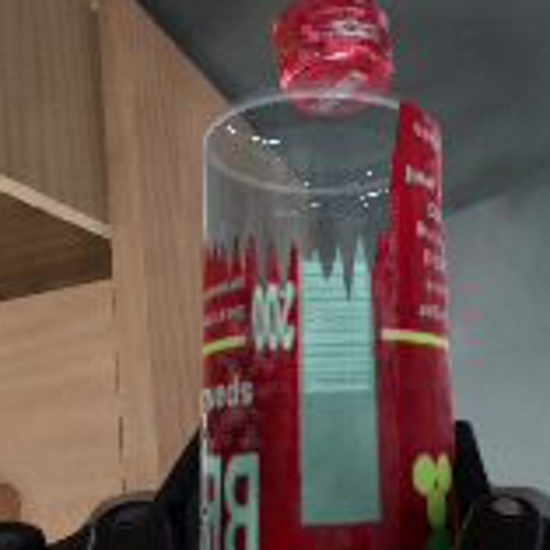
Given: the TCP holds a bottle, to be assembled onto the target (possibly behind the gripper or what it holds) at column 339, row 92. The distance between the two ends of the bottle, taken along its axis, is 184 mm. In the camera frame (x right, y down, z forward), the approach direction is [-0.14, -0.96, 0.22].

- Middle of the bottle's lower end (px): (322, 132)
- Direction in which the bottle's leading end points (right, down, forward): [-0.03, -0.97, 0.23]
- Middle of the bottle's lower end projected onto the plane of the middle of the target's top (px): (316, 90)
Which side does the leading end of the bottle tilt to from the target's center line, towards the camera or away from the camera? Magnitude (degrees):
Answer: Away, 0.3 degrees
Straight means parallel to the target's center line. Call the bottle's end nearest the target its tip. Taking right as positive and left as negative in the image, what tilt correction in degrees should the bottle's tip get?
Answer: -6.4°
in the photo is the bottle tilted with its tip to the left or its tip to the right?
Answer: right
